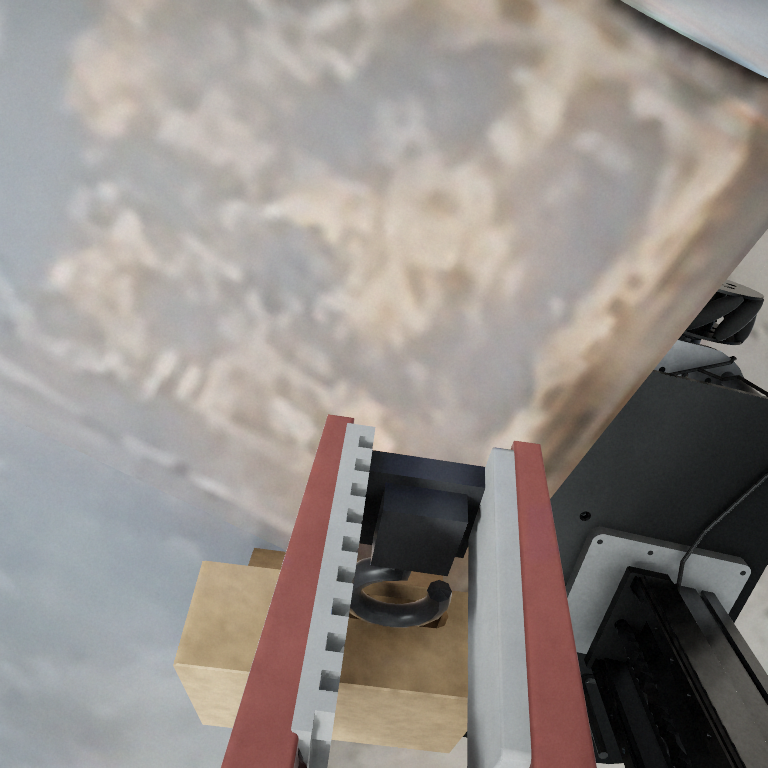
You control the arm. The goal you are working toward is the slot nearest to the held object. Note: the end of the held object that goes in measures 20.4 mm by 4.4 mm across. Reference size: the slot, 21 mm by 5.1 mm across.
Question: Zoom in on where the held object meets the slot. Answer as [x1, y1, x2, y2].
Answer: [250, 410, 530, 690]
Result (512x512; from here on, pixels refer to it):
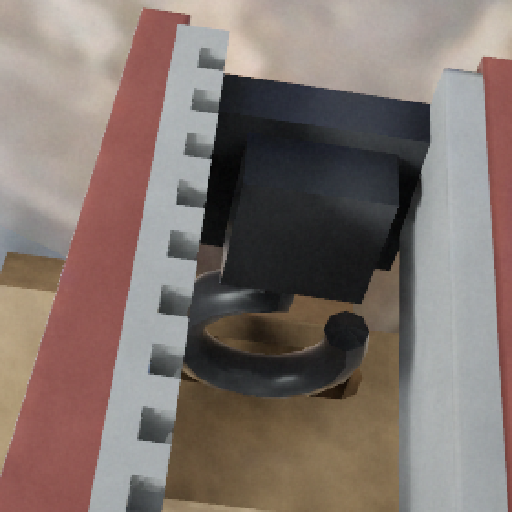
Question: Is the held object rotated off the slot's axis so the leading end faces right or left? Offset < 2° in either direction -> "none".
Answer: none
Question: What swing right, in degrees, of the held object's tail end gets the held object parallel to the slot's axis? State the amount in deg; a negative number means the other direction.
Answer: -1
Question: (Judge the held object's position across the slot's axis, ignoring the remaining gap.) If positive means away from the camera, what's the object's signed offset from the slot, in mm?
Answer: -3 mm
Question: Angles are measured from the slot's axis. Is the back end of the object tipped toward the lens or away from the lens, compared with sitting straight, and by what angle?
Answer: Away from the lens, 8°
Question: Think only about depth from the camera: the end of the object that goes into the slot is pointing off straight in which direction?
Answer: Toward the camera
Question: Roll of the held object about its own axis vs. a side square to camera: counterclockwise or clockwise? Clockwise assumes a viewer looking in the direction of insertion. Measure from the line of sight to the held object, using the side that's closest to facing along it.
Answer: Counterclockwise
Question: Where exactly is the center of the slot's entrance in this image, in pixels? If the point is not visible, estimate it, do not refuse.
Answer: (264, 366)
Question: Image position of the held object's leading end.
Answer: (249, 385)
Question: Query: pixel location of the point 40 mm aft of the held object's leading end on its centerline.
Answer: (320, 142)
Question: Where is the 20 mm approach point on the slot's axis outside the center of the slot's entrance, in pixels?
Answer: (286, 286)
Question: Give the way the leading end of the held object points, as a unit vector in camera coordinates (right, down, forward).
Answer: [-0.14, 0.73, 0.67]
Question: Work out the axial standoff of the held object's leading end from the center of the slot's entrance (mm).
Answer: 2 mm
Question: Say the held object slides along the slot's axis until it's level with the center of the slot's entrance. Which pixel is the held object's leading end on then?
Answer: (247, 393)
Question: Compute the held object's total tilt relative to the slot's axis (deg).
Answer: 8°
